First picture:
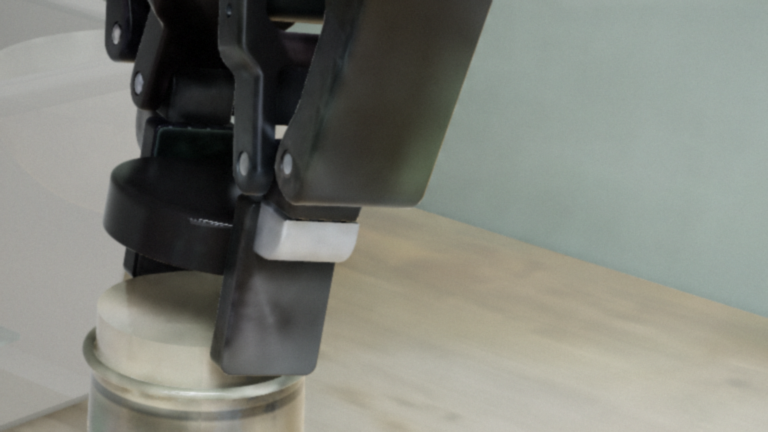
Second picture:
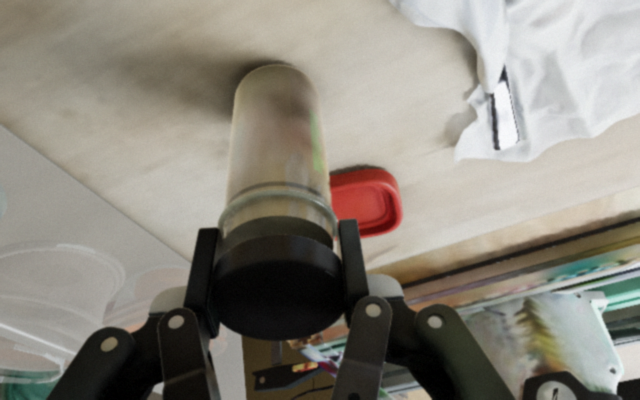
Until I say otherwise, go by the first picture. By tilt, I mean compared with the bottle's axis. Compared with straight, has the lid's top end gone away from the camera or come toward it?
Away

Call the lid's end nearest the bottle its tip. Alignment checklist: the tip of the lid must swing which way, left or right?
right

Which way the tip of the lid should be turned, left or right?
It should be turned to the right.

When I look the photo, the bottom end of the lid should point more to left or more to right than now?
right

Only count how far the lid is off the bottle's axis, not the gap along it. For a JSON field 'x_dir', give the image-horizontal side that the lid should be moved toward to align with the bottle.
left

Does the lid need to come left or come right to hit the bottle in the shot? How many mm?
Left, 2.9 mm
